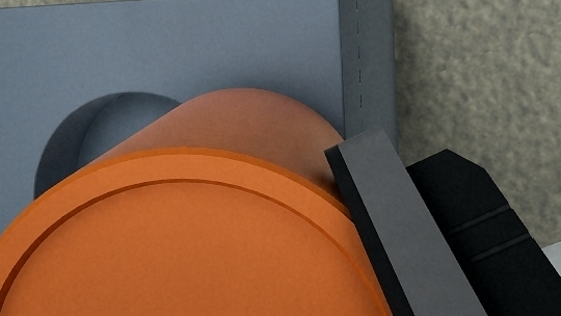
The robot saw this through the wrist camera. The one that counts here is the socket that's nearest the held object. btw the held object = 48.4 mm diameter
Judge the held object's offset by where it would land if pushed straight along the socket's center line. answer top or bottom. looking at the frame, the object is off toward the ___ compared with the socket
top

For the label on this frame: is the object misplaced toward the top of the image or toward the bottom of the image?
Top
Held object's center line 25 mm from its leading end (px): (232, 241)
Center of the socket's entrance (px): (139, 212)
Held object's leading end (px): (243, 208)
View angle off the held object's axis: 13°

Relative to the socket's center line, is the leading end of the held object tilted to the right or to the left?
Left

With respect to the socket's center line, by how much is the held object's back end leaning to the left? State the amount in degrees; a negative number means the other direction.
-14
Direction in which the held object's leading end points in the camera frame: [0.08, -0.08, 0.99]
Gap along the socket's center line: 6 mm

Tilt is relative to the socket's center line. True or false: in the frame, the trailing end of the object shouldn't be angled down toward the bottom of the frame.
False

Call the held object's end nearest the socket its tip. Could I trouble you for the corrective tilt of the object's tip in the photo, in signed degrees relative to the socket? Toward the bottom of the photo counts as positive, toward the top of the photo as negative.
-3°
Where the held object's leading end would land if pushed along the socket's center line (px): (252, 201)
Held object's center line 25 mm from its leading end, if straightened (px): (198, 247)
